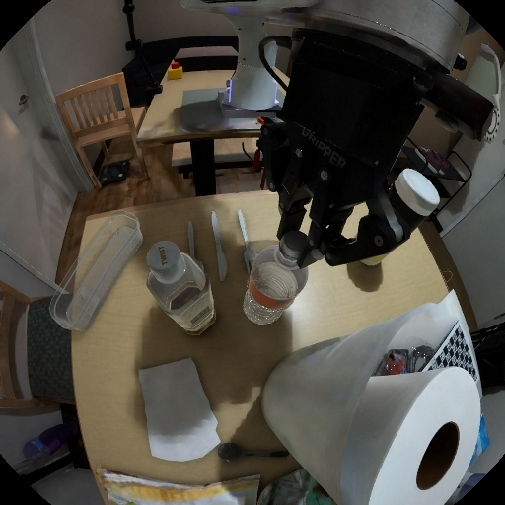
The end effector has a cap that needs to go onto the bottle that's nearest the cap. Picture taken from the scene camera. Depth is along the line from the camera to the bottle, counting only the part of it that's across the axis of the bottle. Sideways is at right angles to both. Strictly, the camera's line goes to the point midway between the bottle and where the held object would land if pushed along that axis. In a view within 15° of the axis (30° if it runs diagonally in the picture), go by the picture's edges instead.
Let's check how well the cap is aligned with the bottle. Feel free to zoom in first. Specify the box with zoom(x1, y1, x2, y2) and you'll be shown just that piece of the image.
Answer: zoom(260, 210, 360, 310)
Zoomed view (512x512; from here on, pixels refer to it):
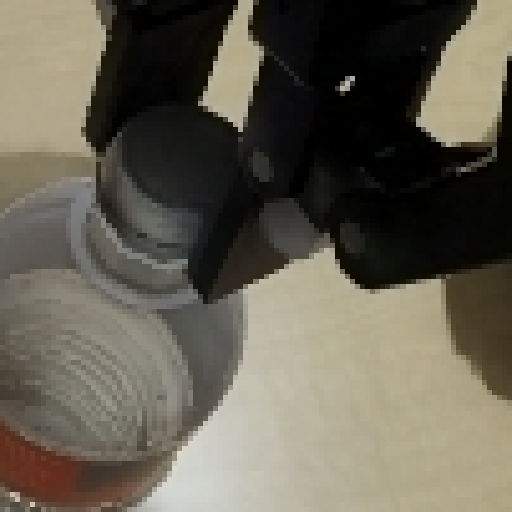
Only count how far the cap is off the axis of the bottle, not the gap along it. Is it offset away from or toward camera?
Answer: Away
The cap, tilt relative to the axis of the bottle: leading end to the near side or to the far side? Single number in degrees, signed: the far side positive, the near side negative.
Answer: -3
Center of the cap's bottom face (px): (175, 193)
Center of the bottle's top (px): (160, 211)
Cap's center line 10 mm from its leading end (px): (186, 160)
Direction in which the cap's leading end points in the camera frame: [-0.06, 0.57, 0.82]
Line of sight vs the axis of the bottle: 34°
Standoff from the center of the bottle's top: 3 mm
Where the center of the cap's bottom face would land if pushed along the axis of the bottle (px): (170, 201)
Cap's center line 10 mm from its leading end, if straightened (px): (189, 164)
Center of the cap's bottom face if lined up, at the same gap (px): (164, 203)
